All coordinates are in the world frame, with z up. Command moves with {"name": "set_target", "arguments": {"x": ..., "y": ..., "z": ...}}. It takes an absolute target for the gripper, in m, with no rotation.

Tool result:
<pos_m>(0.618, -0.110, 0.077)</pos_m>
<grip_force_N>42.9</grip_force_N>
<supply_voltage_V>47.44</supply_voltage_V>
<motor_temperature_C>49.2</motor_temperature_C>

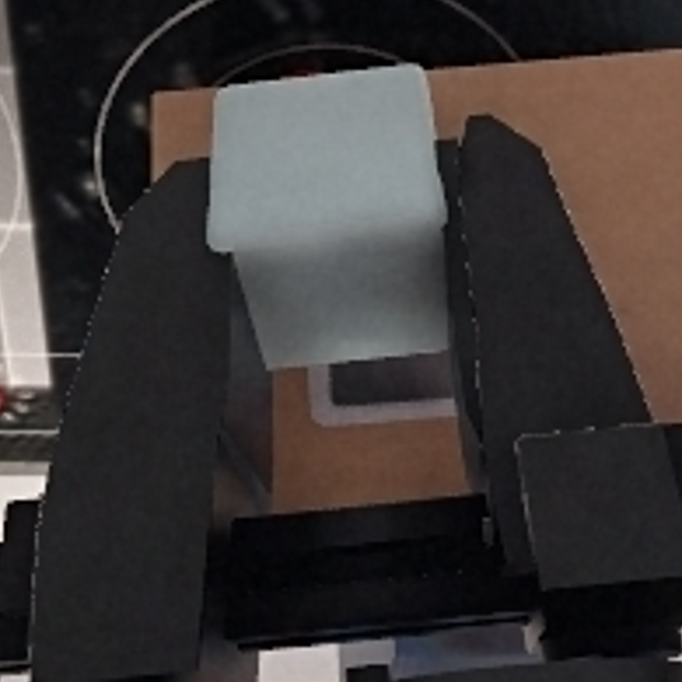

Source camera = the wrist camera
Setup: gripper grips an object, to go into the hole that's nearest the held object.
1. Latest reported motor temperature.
49.2 C
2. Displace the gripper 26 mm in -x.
{"name": "set_target", "arguments": {"x": 0.592, "y": -0.110, "z": 0.077}}
